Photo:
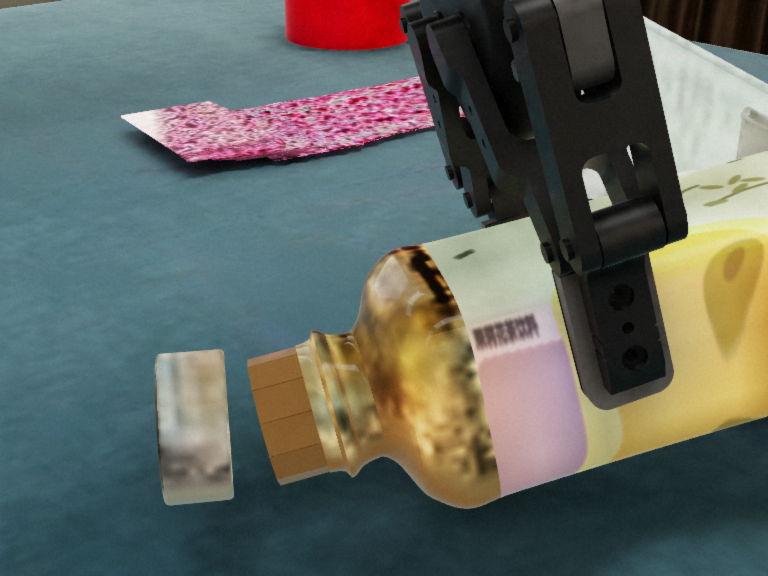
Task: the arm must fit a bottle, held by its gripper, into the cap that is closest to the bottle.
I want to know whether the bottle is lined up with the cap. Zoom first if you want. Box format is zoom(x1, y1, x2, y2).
zoom(190, 110, 650, 570)
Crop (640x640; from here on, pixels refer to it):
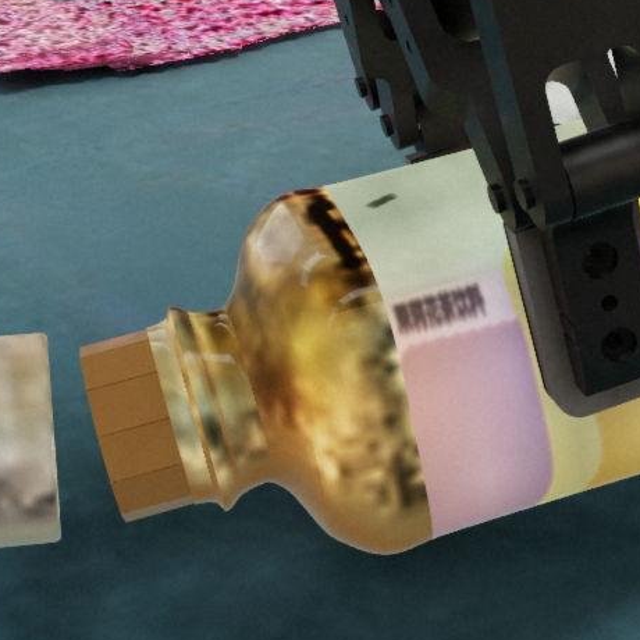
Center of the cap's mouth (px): (54, 436)
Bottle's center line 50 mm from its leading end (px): (348, 364)
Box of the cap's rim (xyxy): [47, 343, 60, 530]
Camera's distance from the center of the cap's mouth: 30.3 cm
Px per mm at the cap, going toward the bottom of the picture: 5.2
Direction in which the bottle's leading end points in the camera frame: [-0.96, 0.27, -0.08]
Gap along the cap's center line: 9.2 mm
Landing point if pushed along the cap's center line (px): (54, 438)
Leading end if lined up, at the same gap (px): (101, 432)
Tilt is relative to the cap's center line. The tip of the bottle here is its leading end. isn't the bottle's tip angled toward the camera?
no
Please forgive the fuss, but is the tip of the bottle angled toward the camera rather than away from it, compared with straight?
No
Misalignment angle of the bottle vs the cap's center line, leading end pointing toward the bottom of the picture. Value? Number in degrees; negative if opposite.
10.9
